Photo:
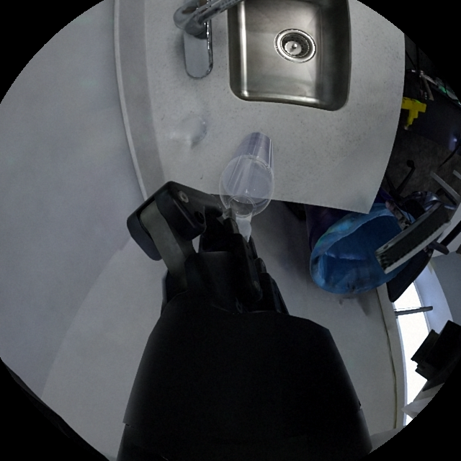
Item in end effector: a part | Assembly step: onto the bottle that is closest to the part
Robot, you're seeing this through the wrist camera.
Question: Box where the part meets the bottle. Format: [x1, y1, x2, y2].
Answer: [190, 160, 290, 260]
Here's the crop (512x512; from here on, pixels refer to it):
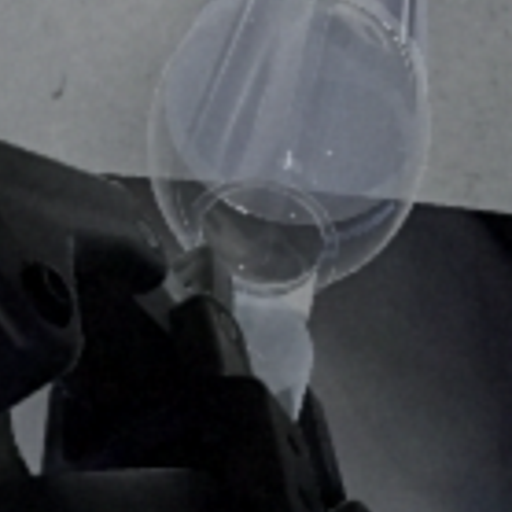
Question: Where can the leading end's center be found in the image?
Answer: [234, 347]
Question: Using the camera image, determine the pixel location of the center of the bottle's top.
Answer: [259, 249]
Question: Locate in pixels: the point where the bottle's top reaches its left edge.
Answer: [183, 229]
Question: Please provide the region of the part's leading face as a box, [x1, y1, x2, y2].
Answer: [157, 278, 312, 411]
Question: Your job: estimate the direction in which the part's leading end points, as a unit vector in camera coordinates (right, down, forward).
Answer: [0.26, -0.56, 0.79]
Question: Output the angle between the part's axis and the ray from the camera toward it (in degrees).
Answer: 37°
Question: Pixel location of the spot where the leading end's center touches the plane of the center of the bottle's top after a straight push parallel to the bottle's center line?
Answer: [260, 249]
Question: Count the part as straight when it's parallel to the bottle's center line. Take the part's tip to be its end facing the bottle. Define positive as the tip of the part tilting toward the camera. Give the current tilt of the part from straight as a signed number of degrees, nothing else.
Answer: -5
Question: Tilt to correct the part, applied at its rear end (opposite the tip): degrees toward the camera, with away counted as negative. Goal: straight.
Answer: -5°
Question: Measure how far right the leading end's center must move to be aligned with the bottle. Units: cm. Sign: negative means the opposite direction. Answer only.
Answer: 0.0
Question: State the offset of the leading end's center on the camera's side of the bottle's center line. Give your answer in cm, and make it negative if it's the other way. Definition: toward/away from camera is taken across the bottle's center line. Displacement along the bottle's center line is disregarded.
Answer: 0.0
